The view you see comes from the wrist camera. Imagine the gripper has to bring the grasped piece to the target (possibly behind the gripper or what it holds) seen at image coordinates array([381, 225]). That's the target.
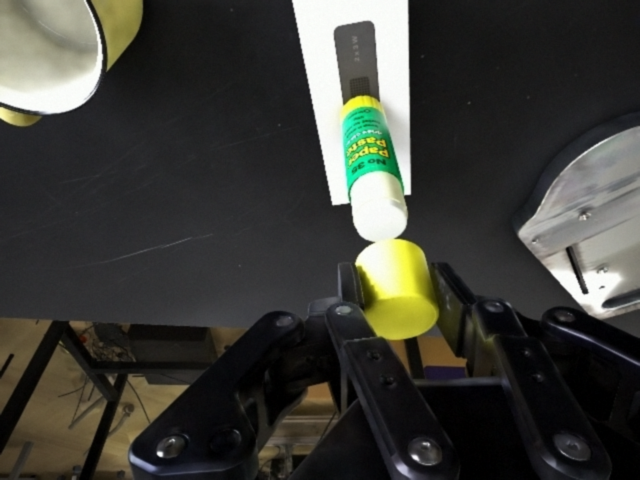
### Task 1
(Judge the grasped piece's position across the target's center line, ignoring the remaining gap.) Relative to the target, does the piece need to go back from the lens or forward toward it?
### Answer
Back from the lens, 1.6 mm.
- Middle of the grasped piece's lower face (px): [390, 264]
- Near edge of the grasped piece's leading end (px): [385, 239]
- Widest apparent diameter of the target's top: 52 px
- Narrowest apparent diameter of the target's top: 37 px
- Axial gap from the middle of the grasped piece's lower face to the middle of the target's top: 27.0 mm
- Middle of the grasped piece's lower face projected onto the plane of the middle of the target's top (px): [382, 222]
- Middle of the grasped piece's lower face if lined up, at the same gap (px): [389, 266]
